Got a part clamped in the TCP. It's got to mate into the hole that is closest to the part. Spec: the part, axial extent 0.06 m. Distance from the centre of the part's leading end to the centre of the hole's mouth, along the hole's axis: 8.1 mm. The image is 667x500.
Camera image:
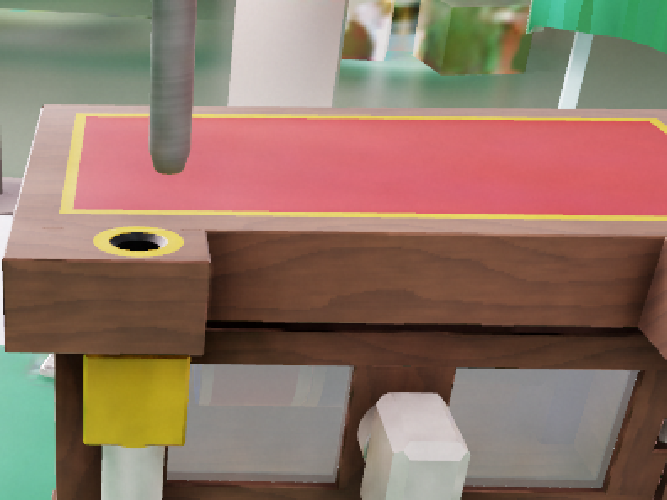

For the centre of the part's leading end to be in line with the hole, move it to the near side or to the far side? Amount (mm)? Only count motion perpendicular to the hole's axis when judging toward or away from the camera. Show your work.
Bottom at (169, 171), hole at (138, 241)
Gap along the axis ≈ 8.1 mm
Pushed straight in, it lands at (166, 228)
Its miss has a component of 12.9 px to the far side
Scale that way ≈ 2.28 px/mm
Offset = 12.9 / 2.28 = 5.7 mm
=> near side, 5.7 mm
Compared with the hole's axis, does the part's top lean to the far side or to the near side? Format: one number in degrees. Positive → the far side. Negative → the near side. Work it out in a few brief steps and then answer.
Bottom at (169, 171)
20 mm back along its center line: (173, 14)
If it were straight, that would be at (176, 14)
The difference has a component of 0.5 px to the near side
At about 1.38 px/mm, that's 0.5 / 1.38 = 0.4 mm
Its top leans asin(0.4 / 20) = 1° that way, so its bottom points to the far side
=> -1
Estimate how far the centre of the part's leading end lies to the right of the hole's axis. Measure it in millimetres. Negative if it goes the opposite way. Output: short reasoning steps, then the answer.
Bottom at (169, 171), hole at (138, 241)
Gap along the axis ≈ 8.1 mm
Pushed straight in, it lands at (166, 228)
Its miss has a component of 27.7 px right
Scale that way ≈ 6.89 px/mm
Offset = 27.7 / 6.89 = 4.0 mm
=> +4.0
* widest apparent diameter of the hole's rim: 50 px
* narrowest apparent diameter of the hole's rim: 17 px
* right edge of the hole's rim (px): (163, 241)
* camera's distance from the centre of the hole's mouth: 17.8 cm
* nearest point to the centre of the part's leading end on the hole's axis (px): (140, 182)
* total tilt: 2°
